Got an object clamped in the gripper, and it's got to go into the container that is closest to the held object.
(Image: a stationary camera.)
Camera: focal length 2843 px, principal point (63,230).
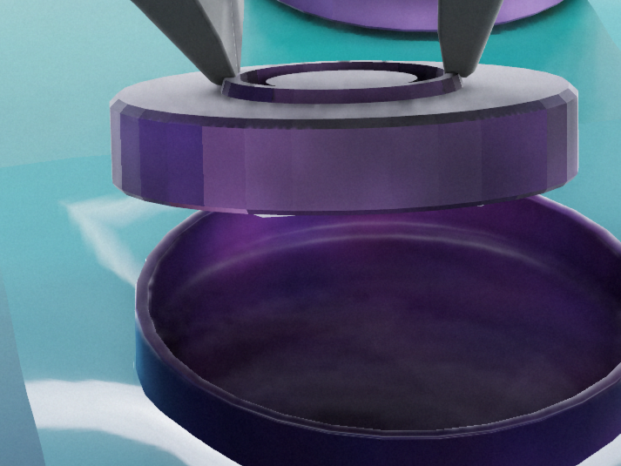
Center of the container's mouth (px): (393,292)
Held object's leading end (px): (343,188)
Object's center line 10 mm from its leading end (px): (341,104)
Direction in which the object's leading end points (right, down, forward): [0.04, 0.98, 0.17]
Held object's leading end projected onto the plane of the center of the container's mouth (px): (341,273)

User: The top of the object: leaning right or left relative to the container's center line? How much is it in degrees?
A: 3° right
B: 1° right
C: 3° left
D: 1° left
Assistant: C

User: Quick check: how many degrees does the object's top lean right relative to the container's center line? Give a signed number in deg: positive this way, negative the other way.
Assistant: -3

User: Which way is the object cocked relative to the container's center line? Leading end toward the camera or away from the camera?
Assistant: Toward

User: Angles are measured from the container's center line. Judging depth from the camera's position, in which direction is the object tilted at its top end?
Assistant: Away from the camera's position

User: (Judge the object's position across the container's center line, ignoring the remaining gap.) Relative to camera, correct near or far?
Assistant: Near

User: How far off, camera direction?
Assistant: 4 mm too far from the camera.
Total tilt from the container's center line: 20°
